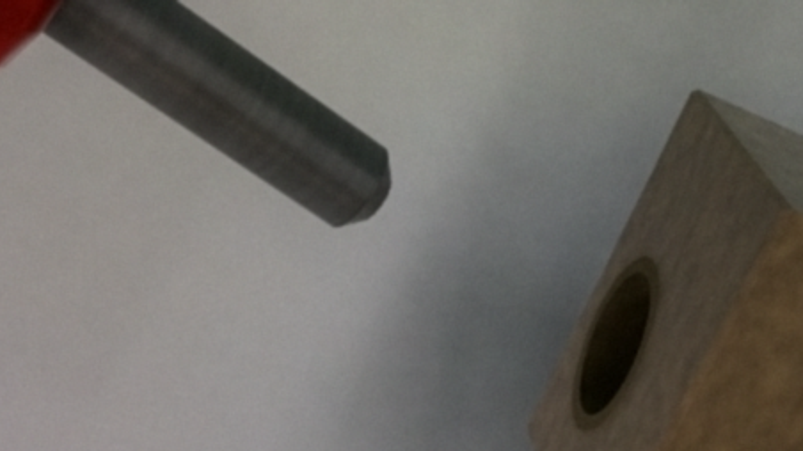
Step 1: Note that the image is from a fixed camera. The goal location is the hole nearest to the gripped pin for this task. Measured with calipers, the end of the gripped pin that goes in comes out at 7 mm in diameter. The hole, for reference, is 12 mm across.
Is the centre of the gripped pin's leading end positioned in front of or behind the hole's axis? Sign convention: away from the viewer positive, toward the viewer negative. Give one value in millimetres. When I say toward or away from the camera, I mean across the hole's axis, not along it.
-3.3
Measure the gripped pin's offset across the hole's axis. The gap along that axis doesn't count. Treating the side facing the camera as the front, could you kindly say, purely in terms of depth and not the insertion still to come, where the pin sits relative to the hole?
In front of it
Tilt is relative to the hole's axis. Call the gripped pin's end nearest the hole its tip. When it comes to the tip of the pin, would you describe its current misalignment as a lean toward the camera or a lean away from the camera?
Away
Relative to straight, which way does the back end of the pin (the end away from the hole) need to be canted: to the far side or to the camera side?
Far side
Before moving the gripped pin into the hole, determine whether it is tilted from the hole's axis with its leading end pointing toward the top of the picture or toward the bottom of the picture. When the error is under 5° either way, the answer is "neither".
down
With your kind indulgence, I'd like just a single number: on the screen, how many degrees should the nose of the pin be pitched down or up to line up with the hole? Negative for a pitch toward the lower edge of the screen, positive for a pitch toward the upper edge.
+12°
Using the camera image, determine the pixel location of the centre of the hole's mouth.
(614, 343)
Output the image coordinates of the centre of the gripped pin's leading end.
(375, 198)
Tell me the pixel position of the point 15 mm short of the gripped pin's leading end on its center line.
(205, 82)
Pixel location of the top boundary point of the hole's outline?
(641, 272)
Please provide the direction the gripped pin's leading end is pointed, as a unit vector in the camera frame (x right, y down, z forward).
[0.72, 0.46, 0.51]
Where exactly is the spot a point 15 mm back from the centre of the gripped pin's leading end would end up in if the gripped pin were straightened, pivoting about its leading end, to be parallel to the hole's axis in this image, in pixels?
(179, 121)
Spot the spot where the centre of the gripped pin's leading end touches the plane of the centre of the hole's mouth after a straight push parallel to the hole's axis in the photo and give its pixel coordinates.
(643, 305)
